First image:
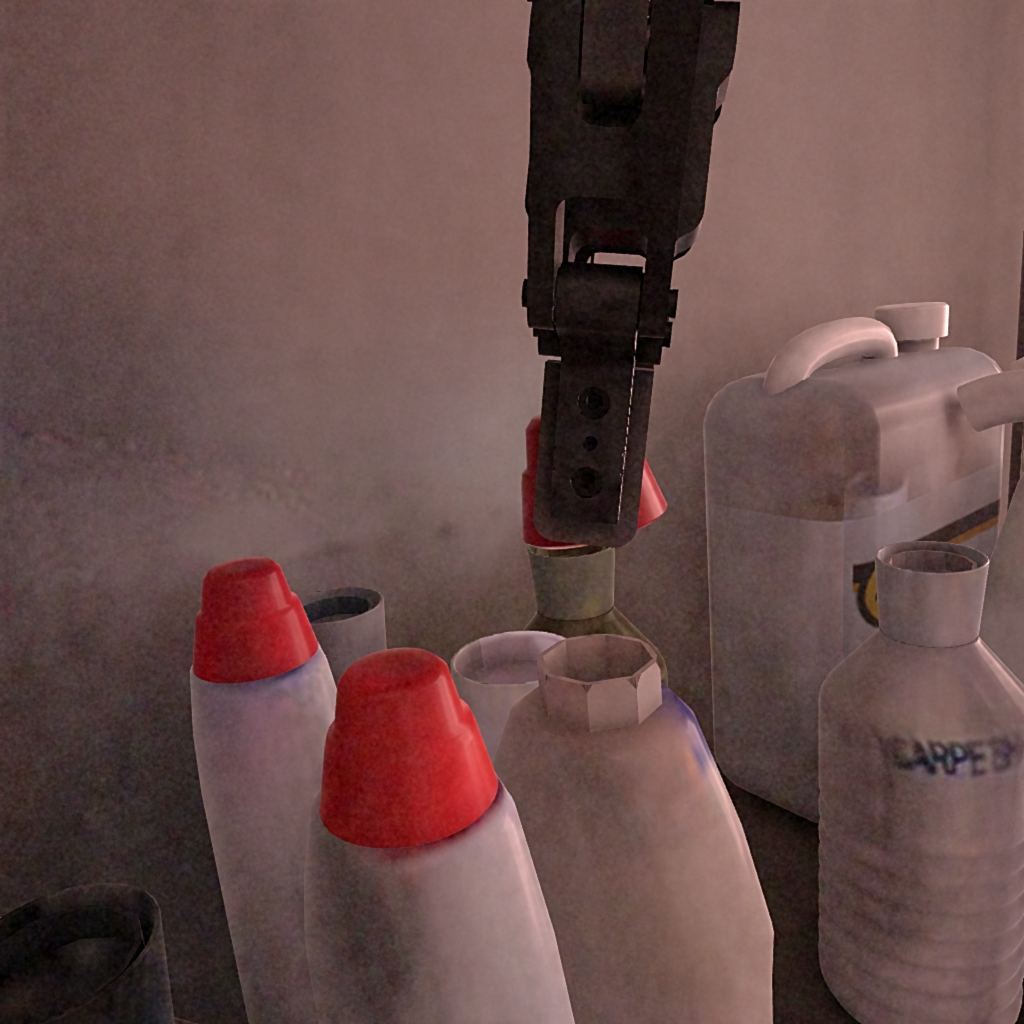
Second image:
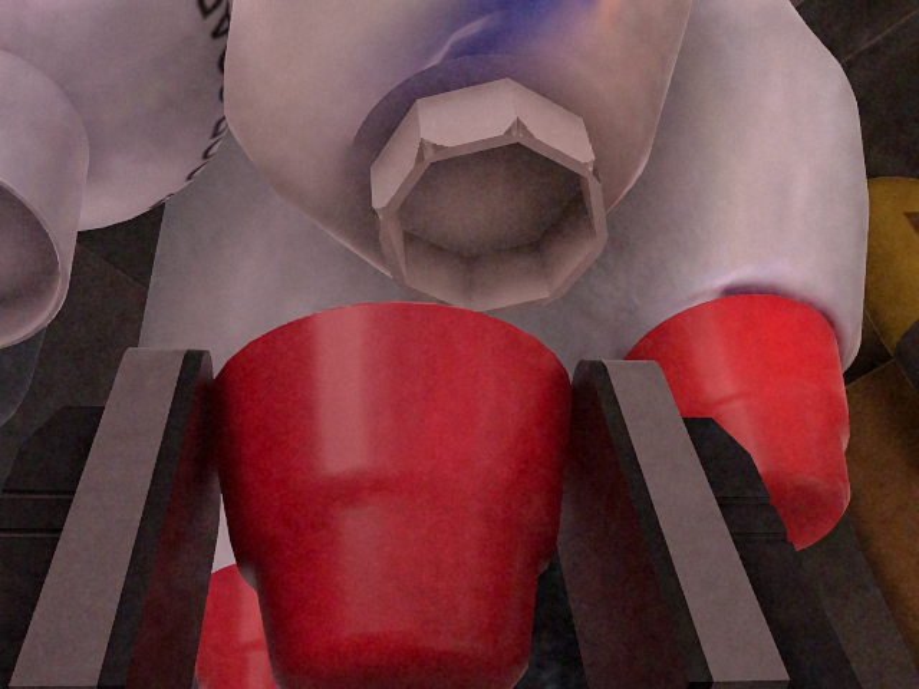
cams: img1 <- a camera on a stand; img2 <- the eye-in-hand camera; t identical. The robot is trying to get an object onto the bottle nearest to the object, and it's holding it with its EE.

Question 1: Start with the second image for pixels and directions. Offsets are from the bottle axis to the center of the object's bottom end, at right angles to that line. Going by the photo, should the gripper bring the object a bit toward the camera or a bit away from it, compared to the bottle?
A bit away from the camera, 2.9 mm.
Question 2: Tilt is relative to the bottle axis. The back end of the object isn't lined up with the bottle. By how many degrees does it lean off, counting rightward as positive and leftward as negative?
-2.2°
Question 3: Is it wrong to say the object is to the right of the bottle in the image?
Yes
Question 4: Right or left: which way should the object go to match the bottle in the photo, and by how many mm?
Right, 13.2 mm
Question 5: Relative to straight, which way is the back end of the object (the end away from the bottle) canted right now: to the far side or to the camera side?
Far side
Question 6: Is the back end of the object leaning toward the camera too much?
No
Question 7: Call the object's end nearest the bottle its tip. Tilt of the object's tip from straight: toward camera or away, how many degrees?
Toward, 9.4°
